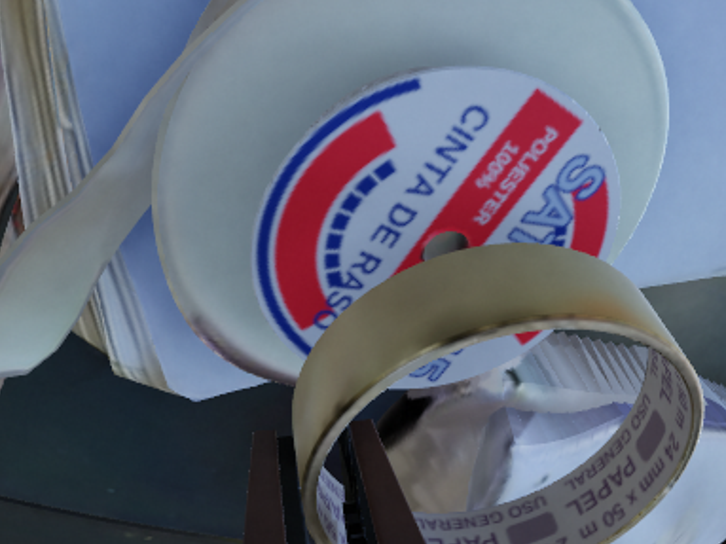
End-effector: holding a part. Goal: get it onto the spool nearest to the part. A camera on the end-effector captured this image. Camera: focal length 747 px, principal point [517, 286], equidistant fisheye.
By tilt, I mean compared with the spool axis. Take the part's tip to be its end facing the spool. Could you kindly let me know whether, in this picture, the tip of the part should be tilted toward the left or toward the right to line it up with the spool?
The tip should be tilted toward the left.
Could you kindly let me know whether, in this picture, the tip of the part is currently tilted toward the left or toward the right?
The tip is tilted toward the right.
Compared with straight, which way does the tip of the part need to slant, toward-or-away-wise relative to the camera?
Toward the camera
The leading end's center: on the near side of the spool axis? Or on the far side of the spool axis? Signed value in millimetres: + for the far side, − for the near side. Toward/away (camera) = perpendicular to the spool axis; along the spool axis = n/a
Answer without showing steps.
24
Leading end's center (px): [484, 403]
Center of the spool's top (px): [447, 252]
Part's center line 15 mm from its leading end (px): [503, 456]
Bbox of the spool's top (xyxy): [248, 66, 622, 391]
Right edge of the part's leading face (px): [657, 327]
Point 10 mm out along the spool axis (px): [461, 281]
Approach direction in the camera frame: [-0.35, -0.62, 0.70]
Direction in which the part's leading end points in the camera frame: [-0.29, -0.58, 0.76]
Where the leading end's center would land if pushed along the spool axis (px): [455, 338]
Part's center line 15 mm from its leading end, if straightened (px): [508, 457]
